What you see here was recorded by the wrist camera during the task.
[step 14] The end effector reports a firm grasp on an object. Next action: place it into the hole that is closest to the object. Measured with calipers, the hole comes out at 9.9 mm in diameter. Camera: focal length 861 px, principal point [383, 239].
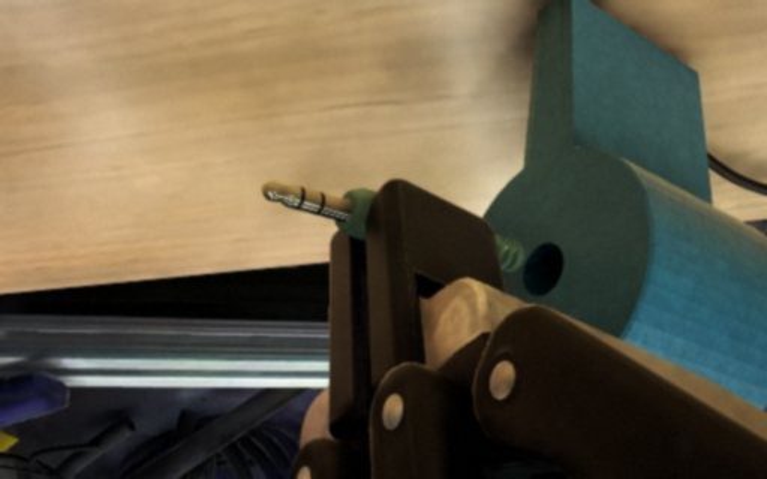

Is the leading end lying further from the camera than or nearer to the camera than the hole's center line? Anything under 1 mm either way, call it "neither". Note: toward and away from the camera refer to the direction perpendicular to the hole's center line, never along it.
Further
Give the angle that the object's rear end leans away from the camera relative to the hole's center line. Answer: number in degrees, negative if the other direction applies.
-5
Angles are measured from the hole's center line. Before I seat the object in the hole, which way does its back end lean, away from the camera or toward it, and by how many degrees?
Toward the camera, by 5 degrees.
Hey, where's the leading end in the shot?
[512, 256]
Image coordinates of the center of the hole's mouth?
[542, 269]
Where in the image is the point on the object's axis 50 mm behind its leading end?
[269, 190]
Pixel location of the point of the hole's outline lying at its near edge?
[560, 276]
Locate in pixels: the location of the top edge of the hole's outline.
[553, 243]
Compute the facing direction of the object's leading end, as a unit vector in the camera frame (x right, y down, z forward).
[0.79, 0.20, 0.58]
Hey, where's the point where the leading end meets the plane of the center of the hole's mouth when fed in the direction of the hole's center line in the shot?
[533, 264]
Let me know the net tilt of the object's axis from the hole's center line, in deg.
7°
